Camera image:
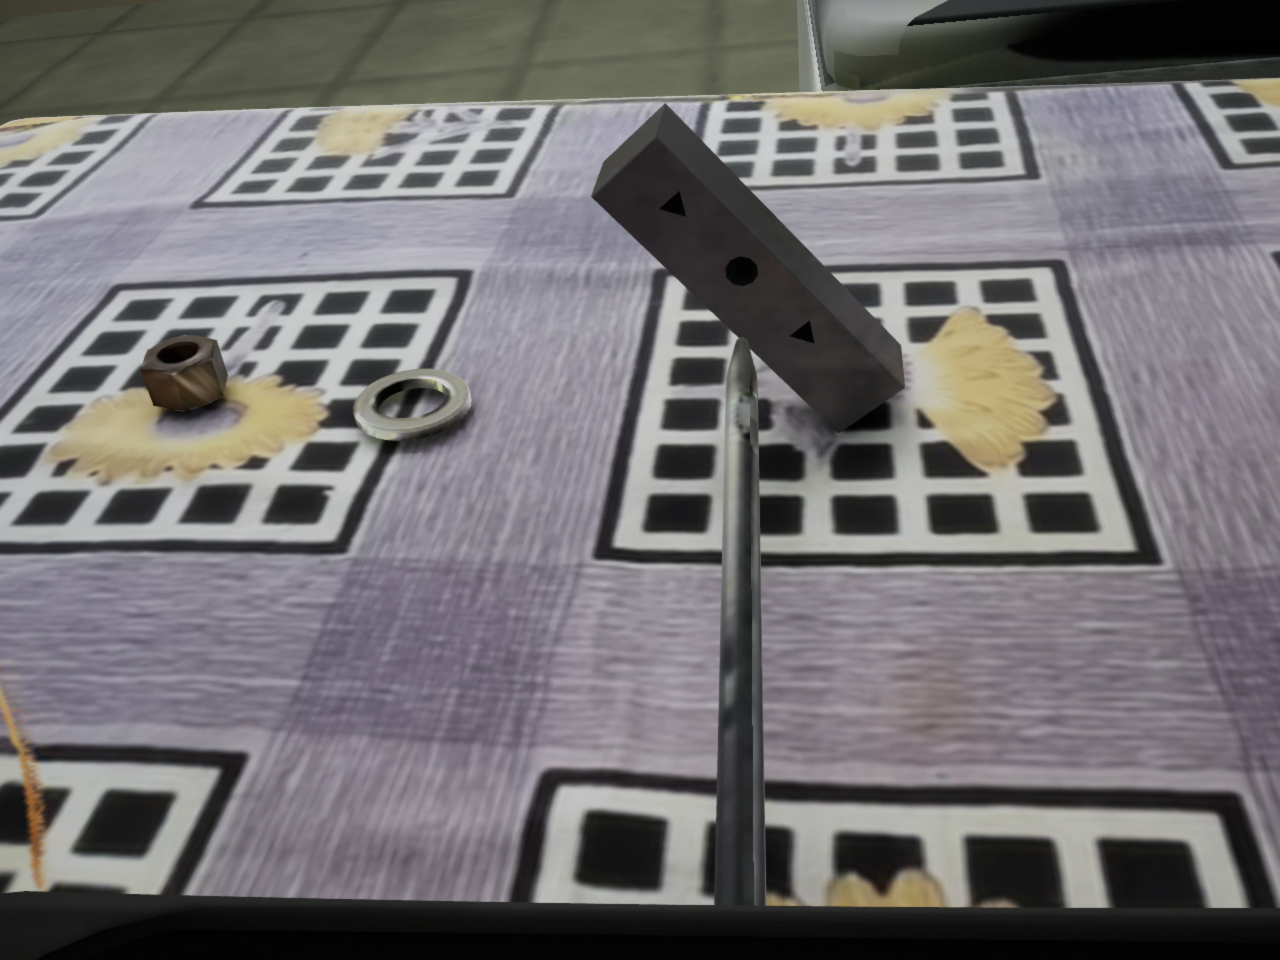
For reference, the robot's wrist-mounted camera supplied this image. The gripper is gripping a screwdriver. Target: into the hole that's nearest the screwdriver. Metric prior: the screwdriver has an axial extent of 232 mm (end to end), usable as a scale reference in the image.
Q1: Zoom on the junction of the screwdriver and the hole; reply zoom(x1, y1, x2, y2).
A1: zoom(650, 190, 890, 430)
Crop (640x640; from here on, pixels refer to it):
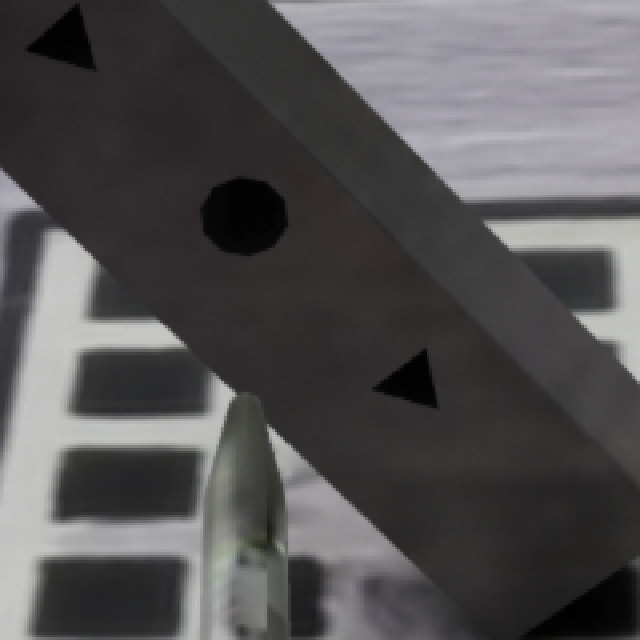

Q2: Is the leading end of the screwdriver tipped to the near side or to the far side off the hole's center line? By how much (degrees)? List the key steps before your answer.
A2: If it were straight, the screwdriver would be seen about 31° from end-on
It's seen about 31° from end-on
Its tail end leans 31 - 31 = 0°
So: 0°

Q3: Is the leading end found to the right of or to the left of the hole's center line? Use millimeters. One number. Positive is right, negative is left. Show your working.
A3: Leading end at [245, 406], hole at [244, 217]
Gap along the axis ≈ 26.1 mm
Pushed straight in, it lands at [262, 245]
Its miss has a component of 21.6 px right
Scale that way ≈ 11.94 px/mm
Offset = 21.6 / 11.94 = 1.8 mm
So: 1.8

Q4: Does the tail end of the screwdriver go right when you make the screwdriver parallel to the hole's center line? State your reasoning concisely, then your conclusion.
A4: Leading end at [245, 406]
20 mm back along its center line: [240, 546]
If it were straight, that would be at [230, 547]
The difference has a component of 10.1 px right
At about 13.77 px/mm, that's 10.1 / 13.77 = 0.7 mm
Its tail end leans asin(0.7 / 20) = 2° that way, so its leading end points left
So: No

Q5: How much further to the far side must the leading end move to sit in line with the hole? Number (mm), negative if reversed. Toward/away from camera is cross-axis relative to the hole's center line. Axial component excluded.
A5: -2.5

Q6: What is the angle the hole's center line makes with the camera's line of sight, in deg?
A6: 28°

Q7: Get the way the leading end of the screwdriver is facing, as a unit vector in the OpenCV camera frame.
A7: [0.08, -0.60, 0.79]

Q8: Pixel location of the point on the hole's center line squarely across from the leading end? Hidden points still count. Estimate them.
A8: [225, 376]
